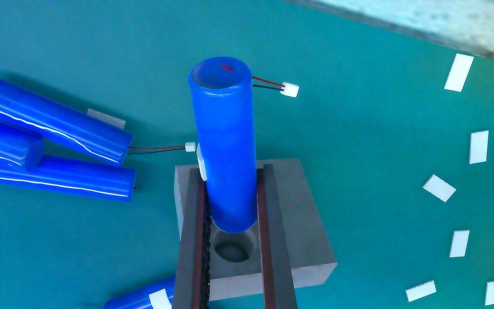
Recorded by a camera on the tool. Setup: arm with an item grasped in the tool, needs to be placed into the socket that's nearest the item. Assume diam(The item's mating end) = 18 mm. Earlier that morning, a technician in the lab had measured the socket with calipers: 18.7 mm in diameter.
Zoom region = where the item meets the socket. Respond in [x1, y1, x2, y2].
[160, 99, 370, 309]
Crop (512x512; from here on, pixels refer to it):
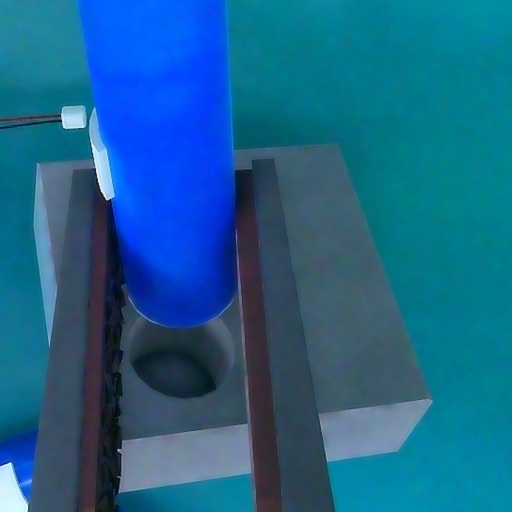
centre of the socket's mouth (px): [181, 348]
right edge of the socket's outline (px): [234, 362]
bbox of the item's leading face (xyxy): [126, 240, 239, 331]
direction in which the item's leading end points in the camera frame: [0.04, 0.70, 0.71]
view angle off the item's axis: 37°
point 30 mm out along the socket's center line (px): [209, 251]
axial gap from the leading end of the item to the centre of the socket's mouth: 18 mm
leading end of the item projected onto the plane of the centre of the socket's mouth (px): [168, 339]
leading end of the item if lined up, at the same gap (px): [197, 293]
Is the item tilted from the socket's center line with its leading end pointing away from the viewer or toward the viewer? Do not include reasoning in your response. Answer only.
toward
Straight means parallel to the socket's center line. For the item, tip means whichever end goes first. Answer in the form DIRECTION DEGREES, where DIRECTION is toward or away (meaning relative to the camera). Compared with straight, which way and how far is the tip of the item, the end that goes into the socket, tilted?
toward 2
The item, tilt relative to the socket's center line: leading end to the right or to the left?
right
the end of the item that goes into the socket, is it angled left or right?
right
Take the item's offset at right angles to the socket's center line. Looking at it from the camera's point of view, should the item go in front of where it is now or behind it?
front
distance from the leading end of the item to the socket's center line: 3 mm
